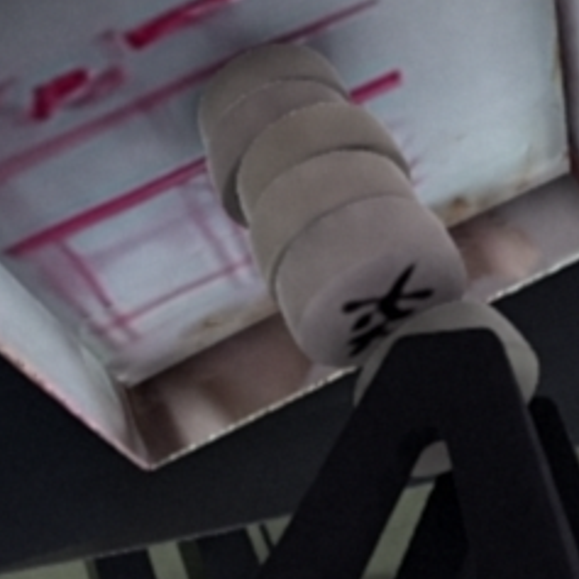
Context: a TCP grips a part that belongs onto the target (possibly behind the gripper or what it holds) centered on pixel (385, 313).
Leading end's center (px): [428, 367]
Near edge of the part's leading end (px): [403, 321]
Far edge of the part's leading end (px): [449, 406]
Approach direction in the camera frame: [-0.41, -0.77, 0.48]
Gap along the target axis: 4.9 mm
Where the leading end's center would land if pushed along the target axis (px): [415, 342]

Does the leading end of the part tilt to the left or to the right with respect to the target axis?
Left

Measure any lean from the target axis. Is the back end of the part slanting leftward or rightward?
It slants rightward.

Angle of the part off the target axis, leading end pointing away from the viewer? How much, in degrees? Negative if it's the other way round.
4.8

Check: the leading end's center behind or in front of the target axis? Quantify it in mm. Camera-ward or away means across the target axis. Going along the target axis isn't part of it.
Behind, 11.0 mm
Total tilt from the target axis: 10.9 degrees
